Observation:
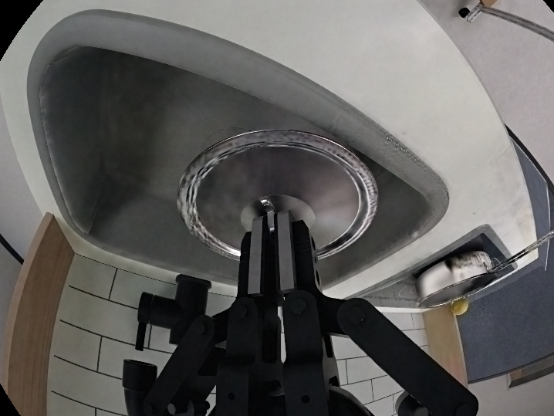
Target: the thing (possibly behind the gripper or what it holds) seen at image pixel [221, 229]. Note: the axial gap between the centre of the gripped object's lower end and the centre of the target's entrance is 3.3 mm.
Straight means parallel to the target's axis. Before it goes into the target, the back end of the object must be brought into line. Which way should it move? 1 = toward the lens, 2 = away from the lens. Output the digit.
2

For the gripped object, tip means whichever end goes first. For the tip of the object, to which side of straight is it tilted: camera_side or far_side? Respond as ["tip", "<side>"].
["tip", "far_side"]

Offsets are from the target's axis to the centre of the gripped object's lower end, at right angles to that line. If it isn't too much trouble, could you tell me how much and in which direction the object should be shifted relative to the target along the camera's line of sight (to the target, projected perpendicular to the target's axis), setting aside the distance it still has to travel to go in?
24 mm away from the camera
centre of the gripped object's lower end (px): (278, 214)
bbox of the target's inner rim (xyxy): [34, 36, 449, 296]
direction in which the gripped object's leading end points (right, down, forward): [-0.04, -0.79, 0.61]
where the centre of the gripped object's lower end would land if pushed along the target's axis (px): (278, 209)
